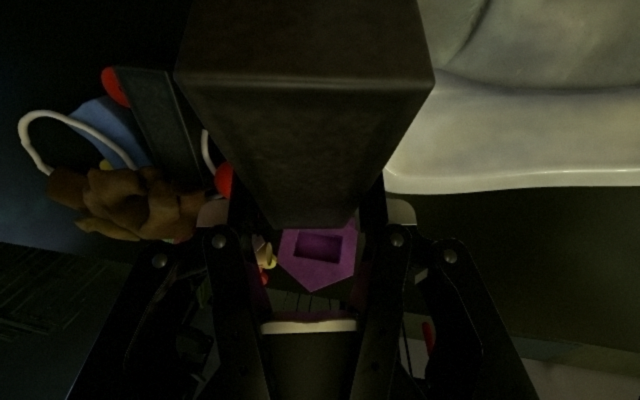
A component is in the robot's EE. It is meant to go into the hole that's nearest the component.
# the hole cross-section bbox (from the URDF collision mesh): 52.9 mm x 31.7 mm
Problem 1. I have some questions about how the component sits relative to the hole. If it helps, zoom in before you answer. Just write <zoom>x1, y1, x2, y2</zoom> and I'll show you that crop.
<zoom>110, 0, 490, 380</zoom>
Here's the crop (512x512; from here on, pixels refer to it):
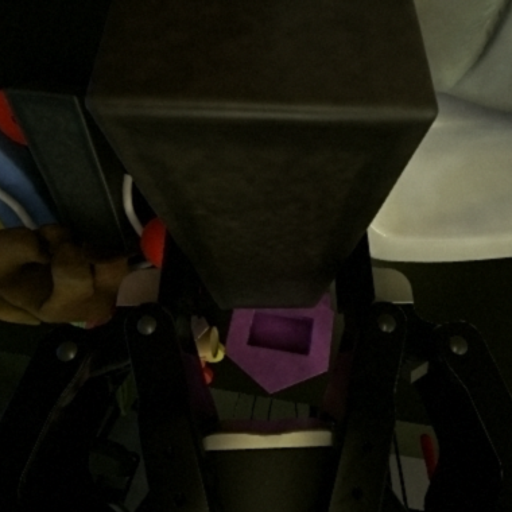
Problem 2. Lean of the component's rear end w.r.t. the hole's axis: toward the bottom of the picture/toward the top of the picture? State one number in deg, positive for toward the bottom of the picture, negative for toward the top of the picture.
+1
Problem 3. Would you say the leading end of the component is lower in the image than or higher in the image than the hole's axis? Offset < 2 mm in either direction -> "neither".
higher
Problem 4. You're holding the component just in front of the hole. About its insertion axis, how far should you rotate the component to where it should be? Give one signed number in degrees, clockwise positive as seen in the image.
+10°
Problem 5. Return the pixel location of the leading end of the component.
(268, 282)
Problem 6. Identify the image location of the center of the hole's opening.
(280, 331)
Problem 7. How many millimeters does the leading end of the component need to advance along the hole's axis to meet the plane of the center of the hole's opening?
Unclear from nearly end-on: roughly 94 to 121 mm. A side view would settle it.
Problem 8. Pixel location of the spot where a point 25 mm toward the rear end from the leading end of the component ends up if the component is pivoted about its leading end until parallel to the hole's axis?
(268, 265)
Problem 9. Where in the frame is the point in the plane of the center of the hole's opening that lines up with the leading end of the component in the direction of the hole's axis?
(267, 321)
